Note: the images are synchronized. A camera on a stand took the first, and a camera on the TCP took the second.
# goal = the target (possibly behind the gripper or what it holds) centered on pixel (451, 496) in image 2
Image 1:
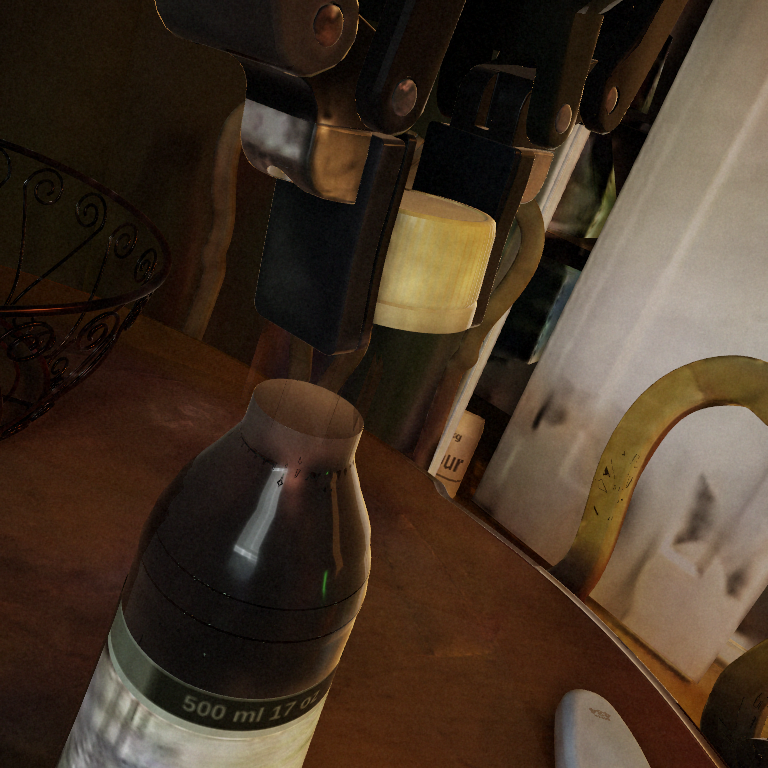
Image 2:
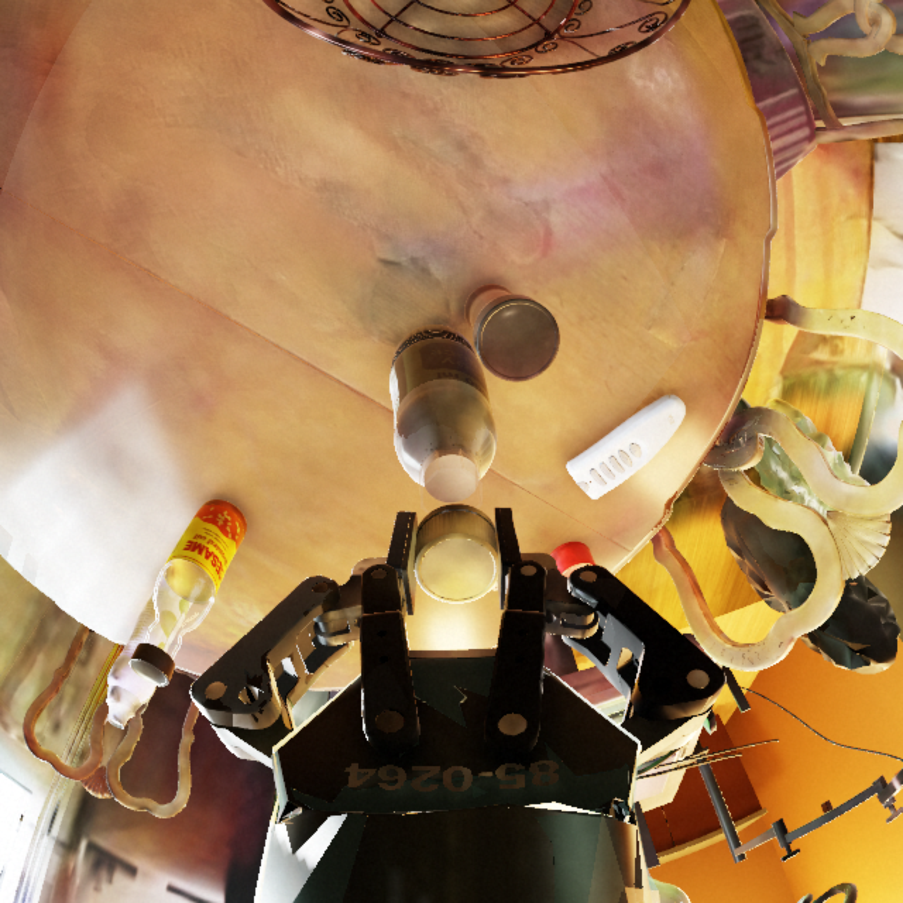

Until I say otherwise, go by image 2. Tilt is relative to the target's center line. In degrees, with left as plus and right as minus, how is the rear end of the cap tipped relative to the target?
+2.6°
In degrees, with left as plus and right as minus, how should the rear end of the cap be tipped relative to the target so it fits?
-2.6°
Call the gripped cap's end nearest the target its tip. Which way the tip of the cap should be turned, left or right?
It should be turned to the left.
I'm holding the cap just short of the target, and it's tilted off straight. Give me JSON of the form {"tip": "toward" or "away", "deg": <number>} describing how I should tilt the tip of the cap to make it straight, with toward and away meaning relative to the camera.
{"tip": "toward", "deg": 7.0}
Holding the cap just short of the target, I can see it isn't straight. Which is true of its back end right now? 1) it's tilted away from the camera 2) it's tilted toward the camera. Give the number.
2
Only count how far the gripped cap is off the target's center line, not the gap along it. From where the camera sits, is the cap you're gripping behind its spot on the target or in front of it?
Behind
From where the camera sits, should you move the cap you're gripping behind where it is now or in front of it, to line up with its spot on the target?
In front
